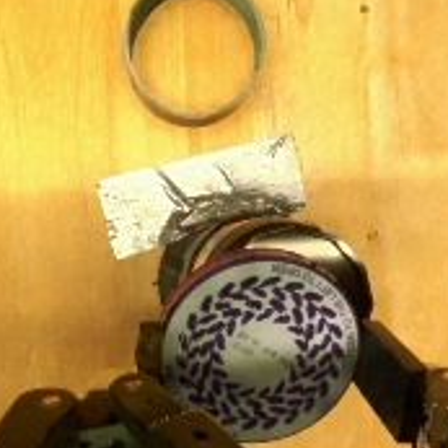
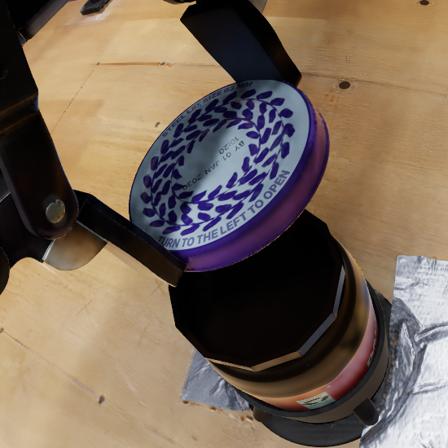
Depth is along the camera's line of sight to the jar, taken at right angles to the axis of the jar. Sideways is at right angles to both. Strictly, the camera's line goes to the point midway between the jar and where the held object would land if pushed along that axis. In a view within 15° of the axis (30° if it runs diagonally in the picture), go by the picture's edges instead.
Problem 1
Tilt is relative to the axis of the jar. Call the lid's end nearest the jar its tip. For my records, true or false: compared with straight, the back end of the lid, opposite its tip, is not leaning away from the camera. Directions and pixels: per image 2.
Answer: False

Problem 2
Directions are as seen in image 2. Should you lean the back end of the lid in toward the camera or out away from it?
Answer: toward

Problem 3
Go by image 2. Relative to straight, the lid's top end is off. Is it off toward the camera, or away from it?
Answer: away

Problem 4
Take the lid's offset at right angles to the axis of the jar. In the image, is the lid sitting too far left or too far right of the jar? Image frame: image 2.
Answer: Right

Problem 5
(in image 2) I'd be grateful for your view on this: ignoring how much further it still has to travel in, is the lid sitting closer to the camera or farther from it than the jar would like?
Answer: farther

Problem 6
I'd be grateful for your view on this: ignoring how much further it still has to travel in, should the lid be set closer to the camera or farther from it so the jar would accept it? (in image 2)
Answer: closer

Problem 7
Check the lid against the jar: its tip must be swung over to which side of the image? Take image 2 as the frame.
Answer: Left
